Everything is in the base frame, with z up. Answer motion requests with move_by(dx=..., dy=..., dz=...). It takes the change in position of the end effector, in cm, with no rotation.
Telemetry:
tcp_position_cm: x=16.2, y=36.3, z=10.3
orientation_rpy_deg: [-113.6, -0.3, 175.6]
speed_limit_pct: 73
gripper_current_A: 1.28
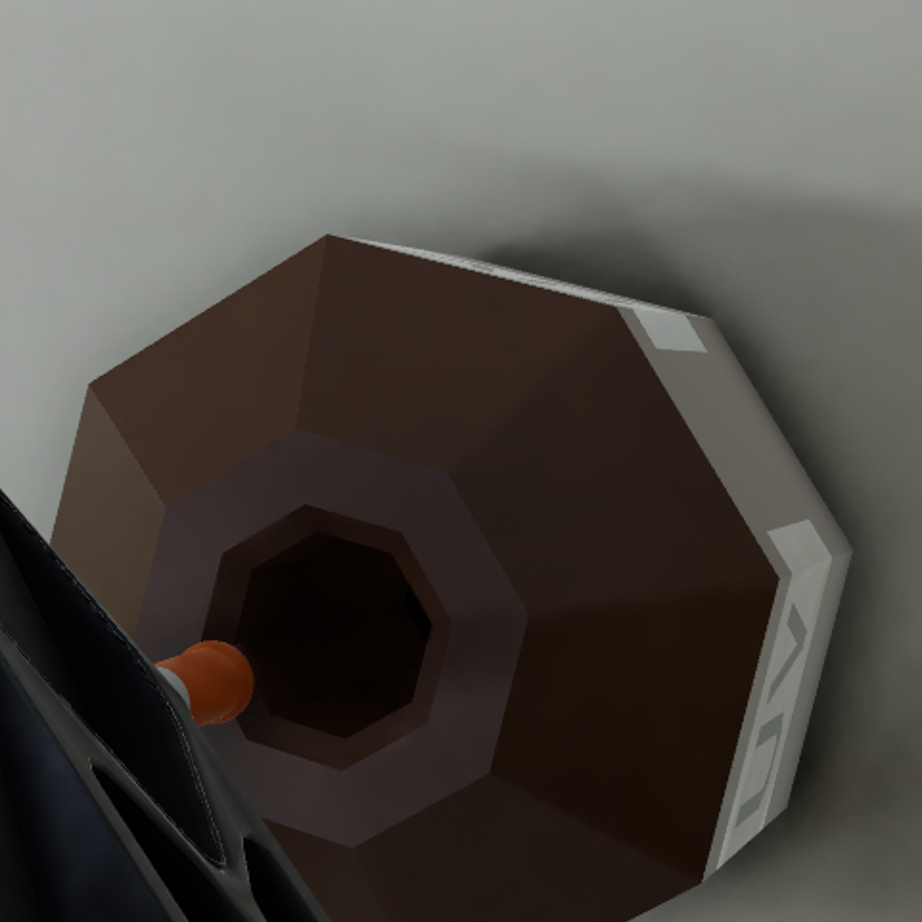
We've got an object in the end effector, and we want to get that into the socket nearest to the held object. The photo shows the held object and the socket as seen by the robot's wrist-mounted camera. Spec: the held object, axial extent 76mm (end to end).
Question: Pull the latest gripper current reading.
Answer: 1.28 A
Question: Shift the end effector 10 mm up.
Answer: move_by(dx=0.0, dy=0.0, dz=1.0)
